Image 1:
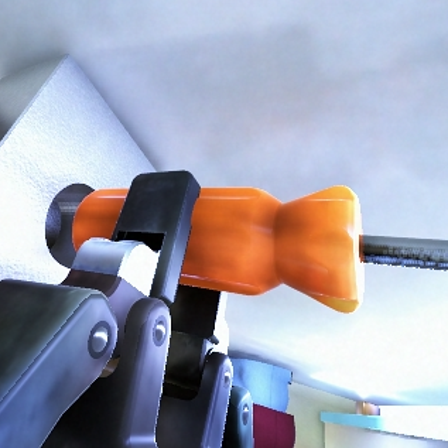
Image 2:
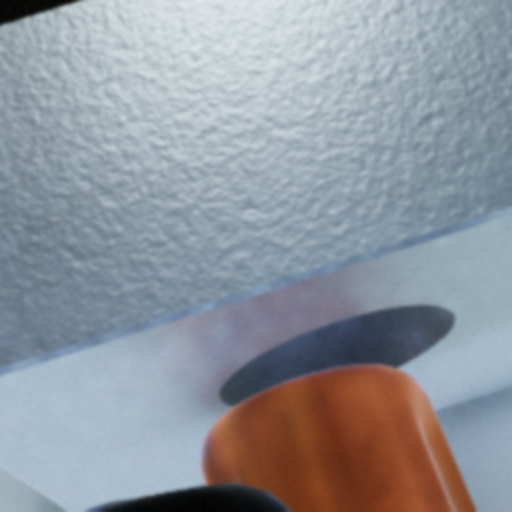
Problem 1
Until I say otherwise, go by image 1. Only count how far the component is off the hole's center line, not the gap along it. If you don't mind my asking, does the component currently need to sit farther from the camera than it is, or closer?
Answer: closer

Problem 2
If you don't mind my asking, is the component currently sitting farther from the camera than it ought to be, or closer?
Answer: farther
